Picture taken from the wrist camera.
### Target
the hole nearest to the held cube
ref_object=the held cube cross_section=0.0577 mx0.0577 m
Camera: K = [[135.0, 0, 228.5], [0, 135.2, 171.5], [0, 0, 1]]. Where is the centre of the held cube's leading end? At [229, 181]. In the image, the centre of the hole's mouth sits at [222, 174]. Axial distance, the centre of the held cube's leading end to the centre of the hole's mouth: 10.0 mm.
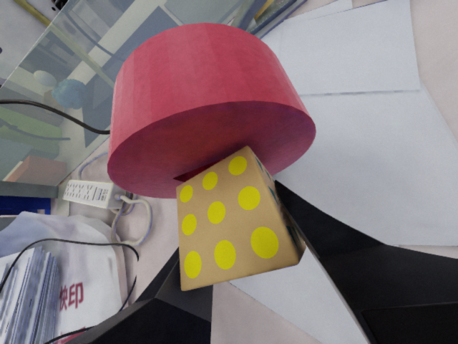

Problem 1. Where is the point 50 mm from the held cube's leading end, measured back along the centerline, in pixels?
[250, 251]

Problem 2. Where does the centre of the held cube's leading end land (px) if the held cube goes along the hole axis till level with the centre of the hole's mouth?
[227, 169]

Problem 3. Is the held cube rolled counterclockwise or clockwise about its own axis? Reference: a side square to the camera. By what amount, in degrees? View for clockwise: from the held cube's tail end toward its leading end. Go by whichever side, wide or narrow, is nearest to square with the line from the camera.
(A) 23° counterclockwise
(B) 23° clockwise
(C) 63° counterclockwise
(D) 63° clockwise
A

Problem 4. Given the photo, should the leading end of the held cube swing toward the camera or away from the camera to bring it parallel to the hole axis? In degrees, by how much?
toward, 11°

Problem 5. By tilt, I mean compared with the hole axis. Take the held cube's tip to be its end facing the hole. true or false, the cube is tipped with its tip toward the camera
false

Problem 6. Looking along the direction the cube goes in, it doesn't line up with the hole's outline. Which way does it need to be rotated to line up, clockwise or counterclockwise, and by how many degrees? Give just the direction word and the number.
clockwise 7

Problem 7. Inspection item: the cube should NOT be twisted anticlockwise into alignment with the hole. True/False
True

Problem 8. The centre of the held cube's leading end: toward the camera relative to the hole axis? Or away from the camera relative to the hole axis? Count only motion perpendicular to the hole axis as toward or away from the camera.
toward

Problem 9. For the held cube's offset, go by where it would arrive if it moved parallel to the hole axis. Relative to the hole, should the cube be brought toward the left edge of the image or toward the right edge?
It should be brought toward the left edge.
